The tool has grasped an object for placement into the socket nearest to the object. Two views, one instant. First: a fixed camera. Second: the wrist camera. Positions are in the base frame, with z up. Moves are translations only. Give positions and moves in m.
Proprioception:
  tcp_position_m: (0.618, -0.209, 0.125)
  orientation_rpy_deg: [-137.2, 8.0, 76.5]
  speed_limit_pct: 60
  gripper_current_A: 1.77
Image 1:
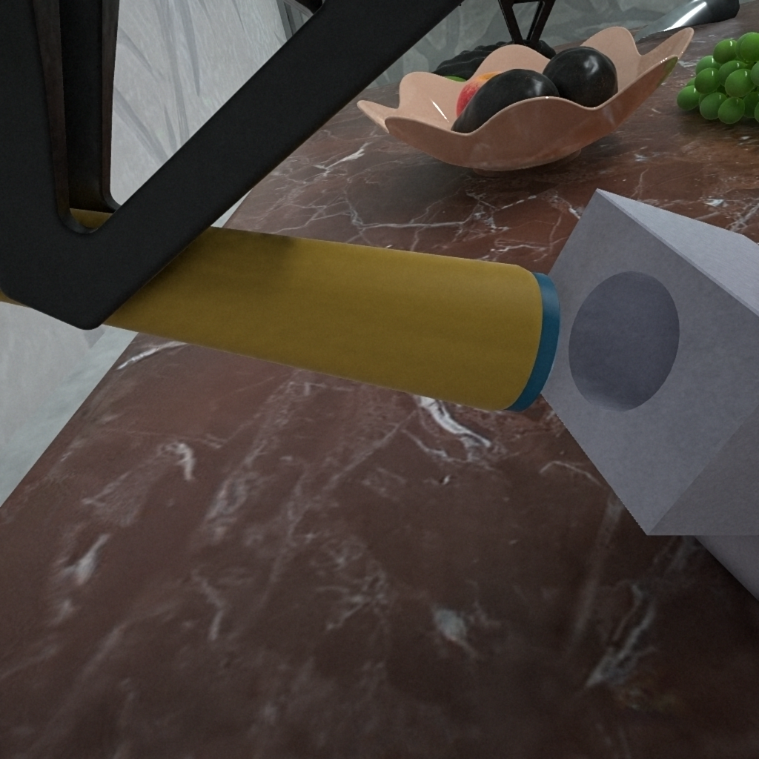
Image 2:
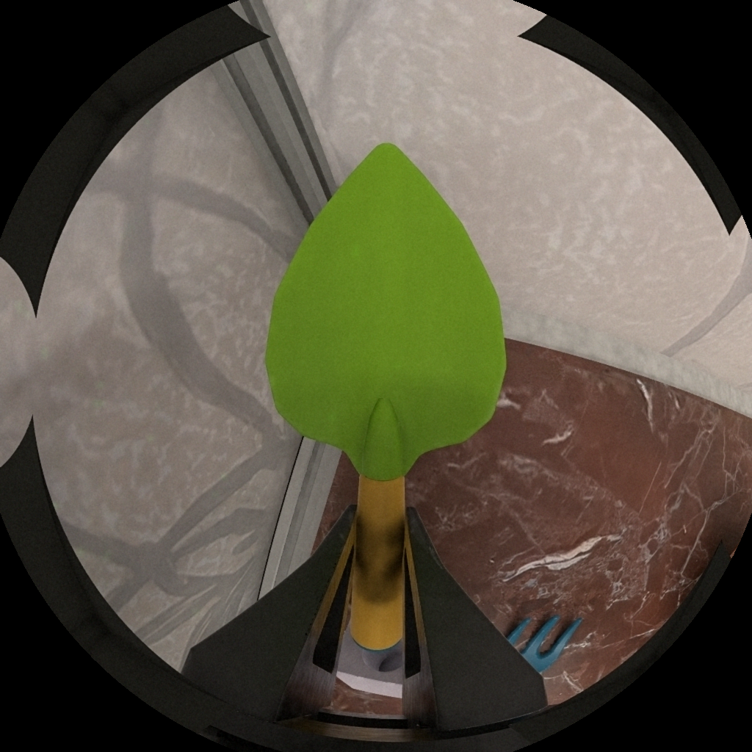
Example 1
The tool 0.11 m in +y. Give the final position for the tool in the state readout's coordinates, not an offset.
(0.618, -0.099, 0.125)
